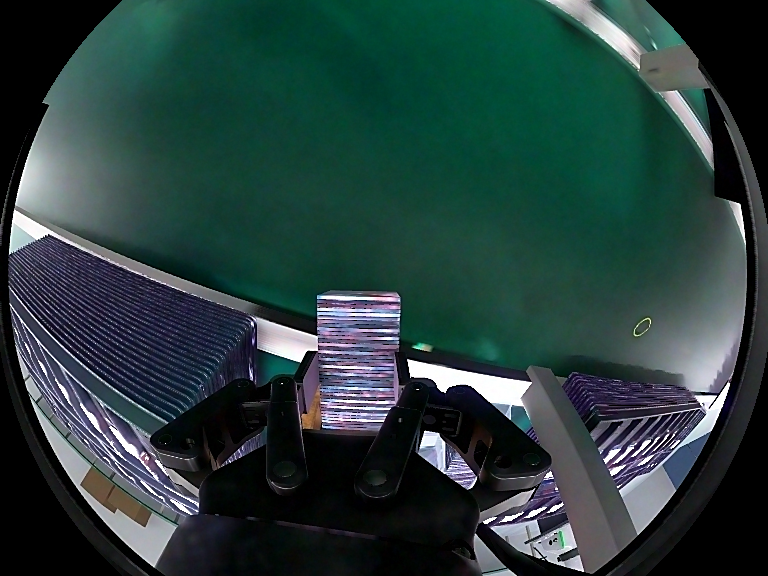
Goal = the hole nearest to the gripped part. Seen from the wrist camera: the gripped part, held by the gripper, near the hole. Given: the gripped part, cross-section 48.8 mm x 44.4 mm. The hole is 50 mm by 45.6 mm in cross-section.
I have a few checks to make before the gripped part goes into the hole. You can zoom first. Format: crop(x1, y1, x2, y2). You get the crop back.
crop(180, 210, 470, 500)
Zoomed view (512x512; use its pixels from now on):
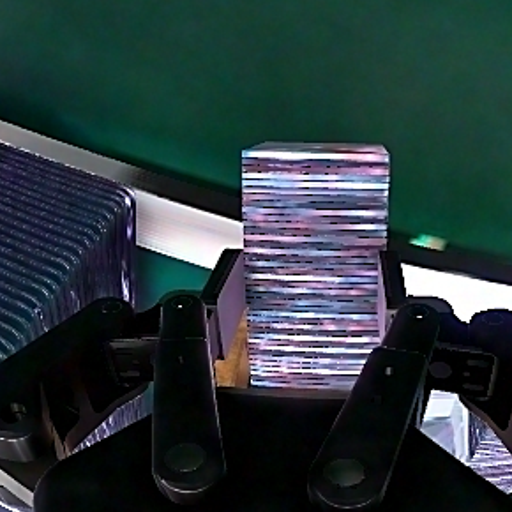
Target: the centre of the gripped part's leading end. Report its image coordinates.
(318, 359)
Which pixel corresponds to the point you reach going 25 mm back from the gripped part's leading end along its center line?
(318, 306)
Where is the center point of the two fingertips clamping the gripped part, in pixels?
(311, 272)
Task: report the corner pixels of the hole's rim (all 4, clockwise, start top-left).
(245, 340), (353, 347), (351, 431), (225, 421)
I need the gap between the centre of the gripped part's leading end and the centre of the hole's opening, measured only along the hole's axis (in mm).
12.2
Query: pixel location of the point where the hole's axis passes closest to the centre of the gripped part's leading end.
(291, 367)
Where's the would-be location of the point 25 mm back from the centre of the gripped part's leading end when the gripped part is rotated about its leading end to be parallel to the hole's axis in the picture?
(317, 319)
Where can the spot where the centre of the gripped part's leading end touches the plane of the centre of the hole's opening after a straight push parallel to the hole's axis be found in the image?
(319, 376)
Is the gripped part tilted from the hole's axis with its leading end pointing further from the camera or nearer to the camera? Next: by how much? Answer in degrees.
20.8° nearer
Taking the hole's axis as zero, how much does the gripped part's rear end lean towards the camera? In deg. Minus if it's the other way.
-20.8
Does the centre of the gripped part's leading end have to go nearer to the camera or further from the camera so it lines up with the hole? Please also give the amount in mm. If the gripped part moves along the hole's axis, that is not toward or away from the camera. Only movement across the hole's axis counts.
3.1 mm nearer
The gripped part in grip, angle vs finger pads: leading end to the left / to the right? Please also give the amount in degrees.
0.2° left
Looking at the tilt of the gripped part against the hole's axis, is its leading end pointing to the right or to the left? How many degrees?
2.4° left
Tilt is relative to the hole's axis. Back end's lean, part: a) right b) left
a
